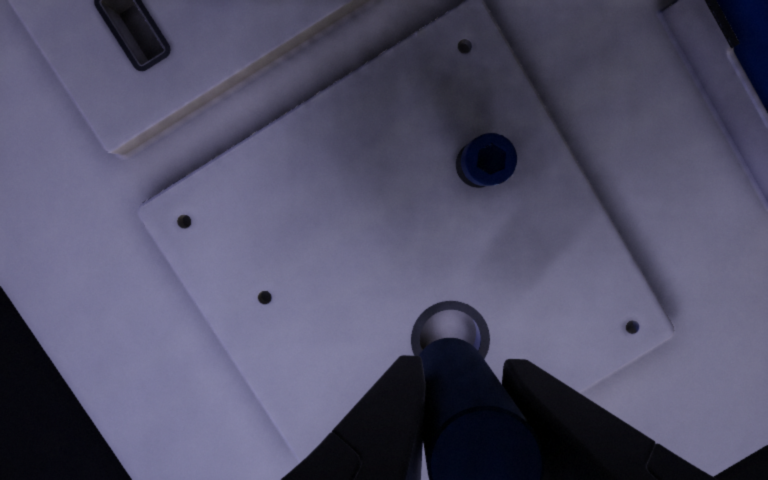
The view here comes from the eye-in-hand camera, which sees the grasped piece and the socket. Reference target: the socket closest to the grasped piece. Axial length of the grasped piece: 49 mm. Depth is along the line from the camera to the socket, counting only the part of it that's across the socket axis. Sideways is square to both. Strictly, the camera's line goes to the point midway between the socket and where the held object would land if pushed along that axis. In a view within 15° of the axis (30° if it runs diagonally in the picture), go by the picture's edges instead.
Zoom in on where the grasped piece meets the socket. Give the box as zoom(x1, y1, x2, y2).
zoom(350, 170, 660, 480)
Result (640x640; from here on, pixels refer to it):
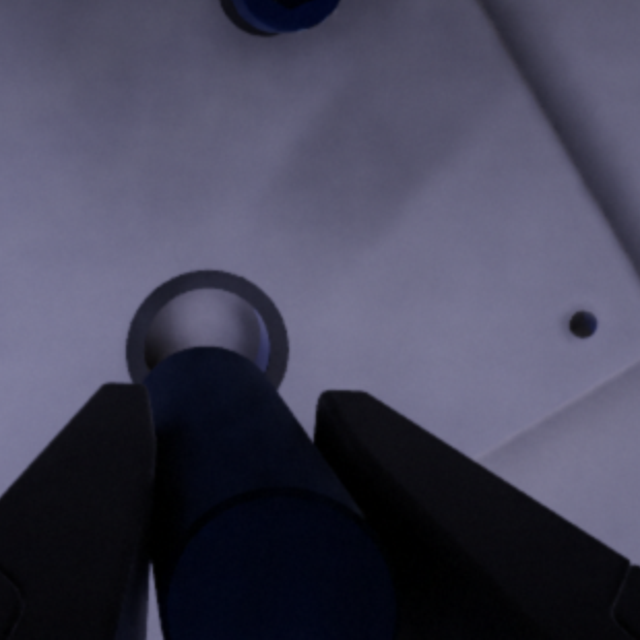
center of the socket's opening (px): (207, 350)
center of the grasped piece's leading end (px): (205, 419)
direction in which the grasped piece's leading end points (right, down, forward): [0.01, -0.02, 1.00]
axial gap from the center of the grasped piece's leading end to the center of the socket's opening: 32.4 mm
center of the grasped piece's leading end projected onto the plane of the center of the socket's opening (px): (175, 346)
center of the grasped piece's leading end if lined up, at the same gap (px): (246, 425)
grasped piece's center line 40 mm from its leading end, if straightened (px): (274, 585)
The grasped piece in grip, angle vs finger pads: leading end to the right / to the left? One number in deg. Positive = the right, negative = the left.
0
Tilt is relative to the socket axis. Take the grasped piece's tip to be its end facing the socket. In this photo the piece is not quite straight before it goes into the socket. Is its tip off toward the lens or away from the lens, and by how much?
Away from the lens, 3°
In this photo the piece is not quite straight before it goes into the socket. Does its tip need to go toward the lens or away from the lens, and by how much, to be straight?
Toward the lens, 3°
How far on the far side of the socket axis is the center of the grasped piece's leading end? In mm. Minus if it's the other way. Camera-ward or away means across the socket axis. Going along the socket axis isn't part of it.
-2.5
